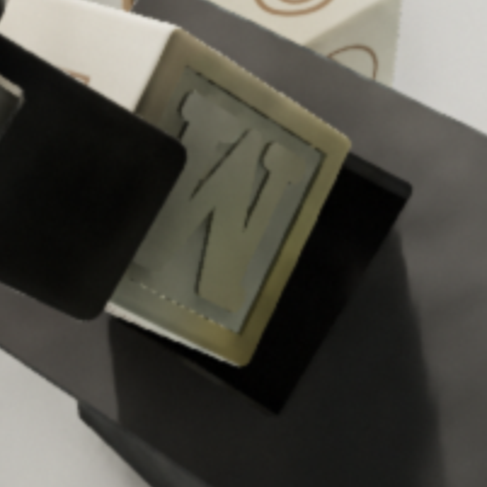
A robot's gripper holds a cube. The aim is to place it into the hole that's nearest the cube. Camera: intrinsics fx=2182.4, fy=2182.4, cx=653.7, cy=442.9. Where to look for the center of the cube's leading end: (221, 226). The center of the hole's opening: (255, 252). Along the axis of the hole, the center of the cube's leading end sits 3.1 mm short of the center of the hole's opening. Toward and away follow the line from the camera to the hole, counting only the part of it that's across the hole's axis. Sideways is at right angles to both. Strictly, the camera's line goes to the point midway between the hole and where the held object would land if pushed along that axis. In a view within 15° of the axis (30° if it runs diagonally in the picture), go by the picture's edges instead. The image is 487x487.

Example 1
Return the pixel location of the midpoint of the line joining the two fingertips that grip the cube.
(41, 178)

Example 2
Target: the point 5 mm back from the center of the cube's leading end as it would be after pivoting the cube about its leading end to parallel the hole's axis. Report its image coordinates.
(196, 210)

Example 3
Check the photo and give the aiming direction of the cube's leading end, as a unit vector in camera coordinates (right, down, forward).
[0.53, 0.31, 0.79]

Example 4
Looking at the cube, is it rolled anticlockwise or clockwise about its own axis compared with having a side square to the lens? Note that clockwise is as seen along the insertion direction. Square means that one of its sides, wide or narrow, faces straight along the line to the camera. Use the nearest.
anticlockwise

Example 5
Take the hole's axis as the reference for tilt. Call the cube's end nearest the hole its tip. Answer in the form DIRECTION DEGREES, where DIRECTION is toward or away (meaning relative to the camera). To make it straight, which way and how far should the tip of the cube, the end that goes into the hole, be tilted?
away 5

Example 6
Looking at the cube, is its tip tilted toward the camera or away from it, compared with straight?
toward

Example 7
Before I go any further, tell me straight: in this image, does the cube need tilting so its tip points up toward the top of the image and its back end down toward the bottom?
No

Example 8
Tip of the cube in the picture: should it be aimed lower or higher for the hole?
lower

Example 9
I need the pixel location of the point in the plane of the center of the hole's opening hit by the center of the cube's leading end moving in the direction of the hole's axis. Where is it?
(236, 236)

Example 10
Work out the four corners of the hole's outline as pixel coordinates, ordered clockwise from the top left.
(238, 94), (416, 186), (274, 421), (104, 313)

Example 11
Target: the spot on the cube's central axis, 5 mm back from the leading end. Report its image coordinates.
(192, 210)

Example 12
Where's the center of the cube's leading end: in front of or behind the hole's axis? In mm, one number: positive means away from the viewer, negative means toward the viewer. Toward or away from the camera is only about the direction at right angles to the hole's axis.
4.1

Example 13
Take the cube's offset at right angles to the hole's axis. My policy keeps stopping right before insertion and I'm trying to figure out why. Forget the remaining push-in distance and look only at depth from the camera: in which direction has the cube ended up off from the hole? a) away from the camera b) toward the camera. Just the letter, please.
a

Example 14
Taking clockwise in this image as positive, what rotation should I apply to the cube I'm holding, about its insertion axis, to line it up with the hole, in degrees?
+6°

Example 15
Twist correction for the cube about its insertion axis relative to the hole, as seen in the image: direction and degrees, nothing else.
clockwise 6°

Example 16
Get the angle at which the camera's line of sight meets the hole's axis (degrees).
44

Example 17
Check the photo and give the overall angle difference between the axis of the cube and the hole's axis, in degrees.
6
